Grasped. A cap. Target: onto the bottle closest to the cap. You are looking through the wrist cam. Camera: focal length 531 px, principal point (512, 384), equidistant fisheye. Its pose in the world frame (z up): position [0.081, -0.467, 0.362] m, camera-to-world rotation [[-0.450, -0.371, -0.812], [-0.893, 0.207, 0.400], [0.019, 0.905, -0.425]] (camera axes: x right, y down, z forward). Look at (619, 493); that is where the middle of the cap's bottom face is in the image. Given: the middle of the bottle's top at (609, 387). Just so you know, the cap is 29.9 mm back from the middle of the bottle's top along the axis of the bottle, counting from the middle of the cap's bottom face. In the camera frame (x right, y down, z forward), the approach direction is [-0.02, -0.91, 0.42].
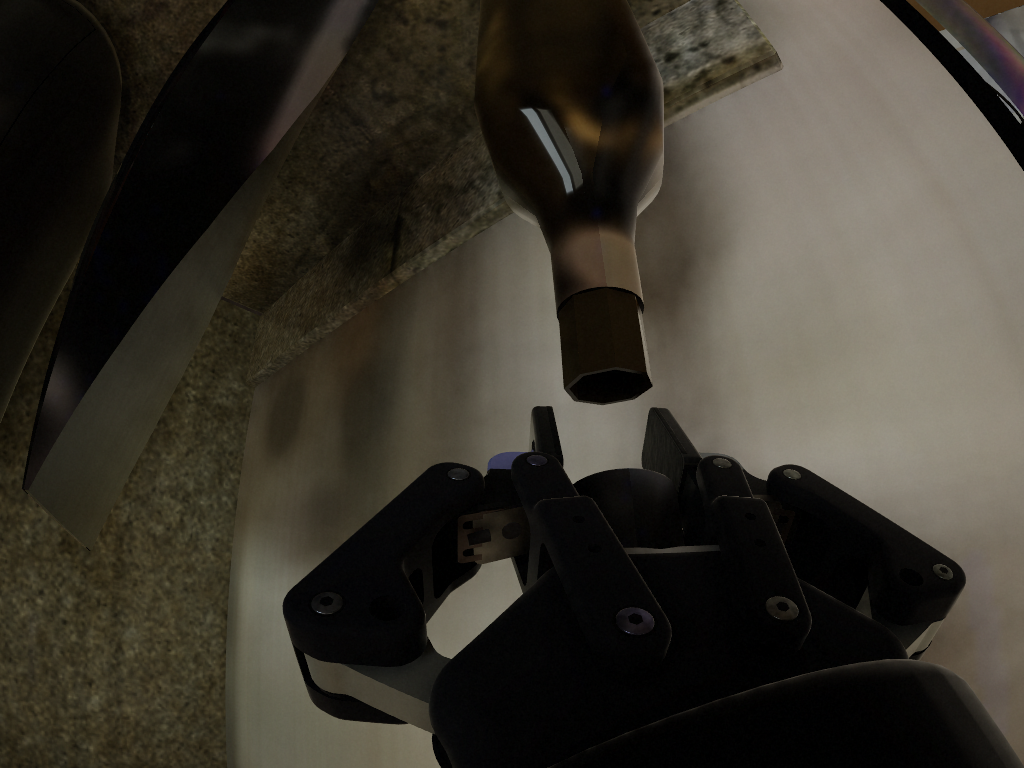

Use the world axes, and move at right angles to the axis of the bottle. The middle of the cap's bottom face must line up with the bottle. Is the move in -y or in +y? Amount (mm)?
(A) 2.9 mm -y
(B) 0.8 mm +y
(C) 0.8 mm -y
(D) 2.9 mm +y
C
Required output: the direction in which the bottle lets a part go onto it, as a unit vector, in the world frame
[0.00, 0.00, -1.00]
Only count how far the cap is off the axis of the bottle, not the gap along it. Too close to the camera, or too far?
Too far.
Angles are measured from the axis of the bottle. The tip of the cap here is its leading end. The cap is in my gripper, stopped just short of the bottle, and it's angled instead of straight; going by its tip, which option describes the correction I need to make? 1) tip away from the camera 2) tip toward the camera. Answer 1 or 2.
2
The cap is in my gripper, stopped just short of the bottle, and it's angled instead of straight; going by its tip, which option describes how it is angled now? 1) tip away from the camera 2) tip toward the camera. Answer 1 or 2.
1
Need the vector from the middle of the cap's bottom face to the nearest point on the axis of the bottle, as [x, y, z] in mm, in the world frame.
[3.6, -0.8, 0.0]
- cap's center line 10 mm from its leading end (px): (622, 527)
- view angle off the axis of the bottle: 66°
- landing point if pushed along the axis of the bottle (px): (610, 392)
